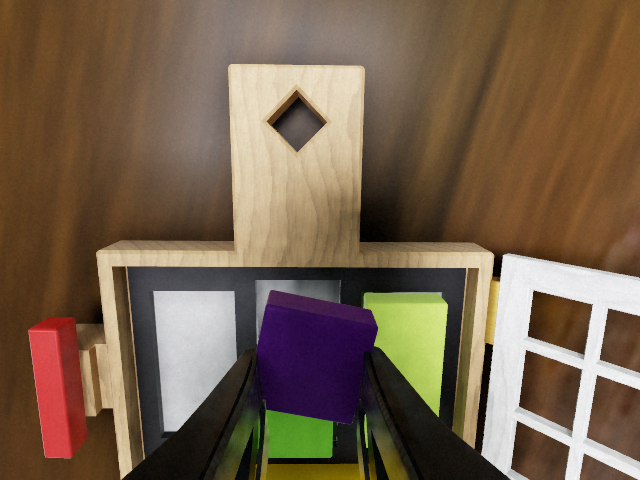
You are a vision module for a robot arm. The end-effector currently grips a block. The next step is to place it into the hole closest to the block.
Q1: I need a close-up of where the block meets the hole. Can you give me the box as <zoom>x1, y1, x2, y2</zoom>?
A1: <zoom>210, 160, 480, 430</zoom>
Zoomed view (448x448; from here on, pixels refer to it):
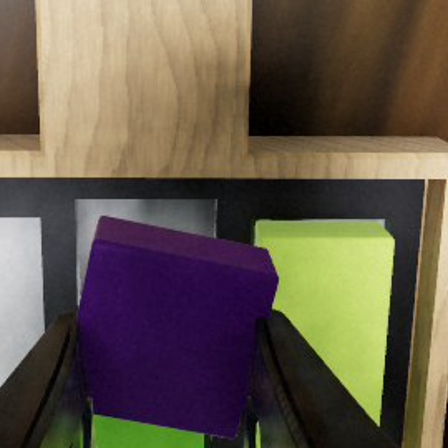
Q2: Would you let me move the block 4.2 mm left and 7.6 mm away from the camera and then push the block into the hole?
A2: No. Roll the block 12 degrees counterclockwise, as seen from its tail end. Then make that move, and guide it straight in.
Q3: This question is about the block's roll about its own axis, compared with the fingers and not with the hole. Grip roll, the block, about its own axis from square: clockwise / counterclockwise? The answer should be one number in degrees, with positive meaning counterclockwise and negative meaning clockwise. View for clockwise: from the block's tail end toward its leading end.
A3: -13
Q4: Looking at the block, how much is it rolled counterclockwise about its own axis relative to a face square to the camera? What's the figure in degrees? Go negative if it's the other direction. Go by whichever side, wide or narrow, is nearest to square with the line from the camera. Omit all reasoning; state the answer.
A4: -13
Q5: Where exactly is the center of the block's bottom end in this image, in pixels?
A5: (166, 308)
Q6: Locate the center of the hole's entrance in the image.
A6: (146, 265)
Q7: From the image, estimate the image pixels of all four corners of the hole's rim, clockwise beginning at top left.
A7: (74, 198), (217, 198), (214, 329), (77, 329)
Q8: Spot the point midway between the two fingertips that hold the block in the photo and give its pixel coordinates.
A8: (164, 348)
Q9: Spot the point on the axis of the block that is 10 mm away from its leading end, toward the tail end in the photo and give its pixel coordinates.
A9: (167, 341)
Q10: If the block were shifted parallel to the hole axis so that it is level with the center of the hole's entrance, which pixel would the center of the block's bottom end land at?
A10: (167, 232)
